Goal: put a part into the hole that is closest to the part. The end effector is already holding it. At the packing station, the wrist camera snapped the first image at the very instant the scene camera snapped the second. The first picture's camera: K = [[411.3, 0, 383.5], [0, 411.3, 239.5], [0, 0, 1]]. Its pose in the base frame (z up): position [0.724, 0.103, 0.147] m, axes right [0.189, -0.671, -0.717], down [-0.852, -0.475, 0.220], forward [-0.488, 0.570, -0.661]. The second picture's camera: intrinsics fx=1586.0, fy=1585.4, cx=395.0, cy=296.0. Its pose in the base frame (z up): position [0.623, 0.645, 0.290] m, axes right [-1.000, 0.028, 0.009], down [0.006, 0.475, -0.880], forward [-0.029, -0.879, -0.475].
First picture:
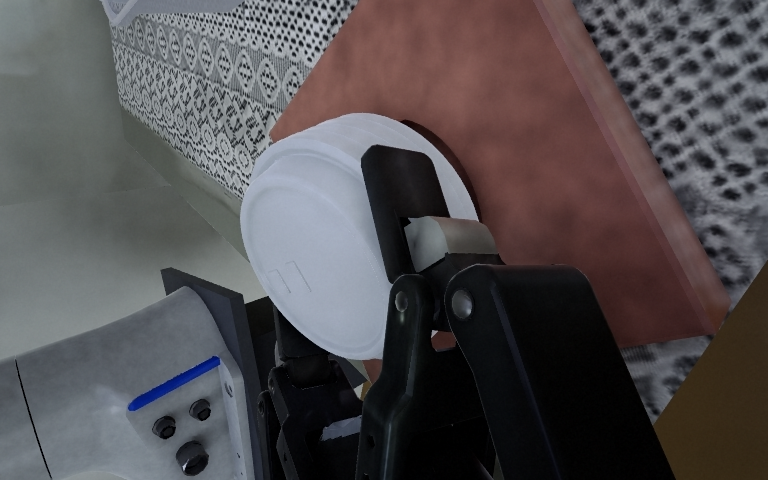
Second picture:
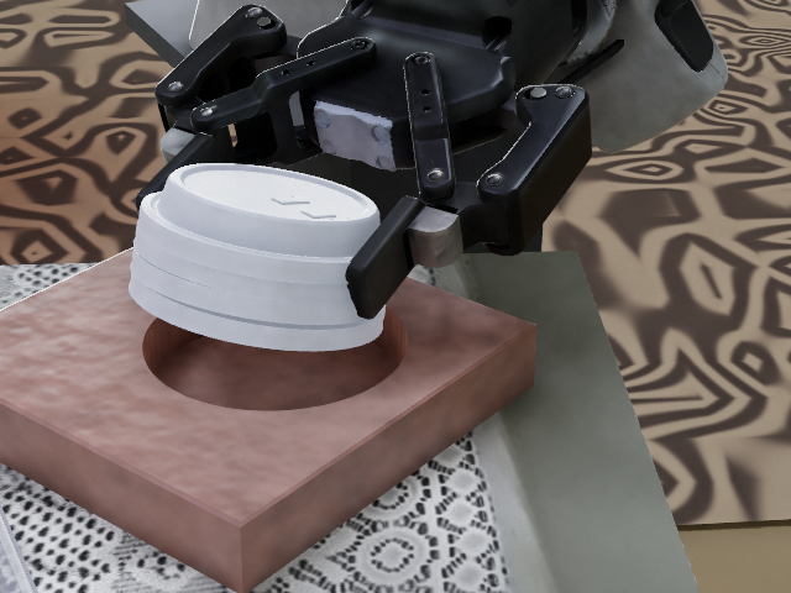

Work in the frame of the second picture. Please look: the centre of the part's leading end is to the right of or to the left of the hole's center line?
left

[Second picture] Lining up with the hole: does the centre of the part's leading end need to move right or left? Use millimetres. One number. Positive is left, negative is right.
-6

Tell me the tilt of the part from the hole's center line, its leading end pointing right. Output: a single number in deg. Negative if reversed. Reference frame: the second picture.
-11

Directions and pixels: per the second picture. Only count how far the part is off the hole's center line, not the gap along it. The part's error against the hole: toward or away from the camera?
Away

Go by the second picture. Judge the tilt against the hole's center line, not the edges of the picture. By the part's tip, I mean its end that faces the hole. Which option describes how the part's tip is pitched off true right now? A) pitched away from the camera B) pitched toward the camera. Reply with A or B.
B

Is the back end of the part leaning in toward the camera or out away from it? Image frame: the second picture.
away

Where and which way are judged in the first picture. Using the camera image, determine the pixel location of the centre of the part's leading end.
[381, 223]

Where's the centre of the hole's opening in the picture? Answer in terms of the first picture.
[392, 227]

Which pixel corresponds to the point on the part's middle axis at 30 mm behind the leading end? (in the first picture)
[328, 262]

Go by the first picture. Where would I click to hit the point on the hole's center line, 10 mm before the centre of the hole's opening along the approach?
[374, 232]

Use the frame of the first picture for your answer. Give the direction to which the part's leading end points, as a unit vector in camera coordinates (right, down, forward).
[0.58, -0.46, 0.67]

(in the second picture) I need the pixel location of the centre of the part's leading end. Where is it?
[256, 306]

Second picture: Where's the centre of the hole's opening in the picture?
[275, 339]

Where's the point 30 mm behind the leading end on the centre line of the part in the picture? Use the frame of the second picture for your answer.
[271, 217]

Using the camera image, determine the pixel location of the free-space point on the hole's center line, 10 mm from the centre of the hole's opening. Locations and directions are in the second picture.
[274, 312]

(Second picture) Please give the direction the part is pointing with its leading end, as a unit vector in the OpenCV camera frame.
[-0.18, 0.95, 0.27]

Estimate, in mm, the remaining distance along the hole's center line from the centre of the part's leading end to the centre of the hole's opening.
11 mm

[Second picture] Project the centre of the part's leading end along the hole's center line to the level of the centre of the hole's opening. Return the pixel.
[257, 335]

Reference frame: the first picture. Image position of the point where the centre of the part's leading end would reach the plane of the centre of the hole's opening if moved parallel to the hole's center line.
[401, 217]

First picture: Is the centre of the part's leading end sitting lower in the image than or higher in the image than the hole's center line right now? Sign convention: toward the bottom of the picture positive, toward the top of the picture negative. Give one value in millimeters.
-3
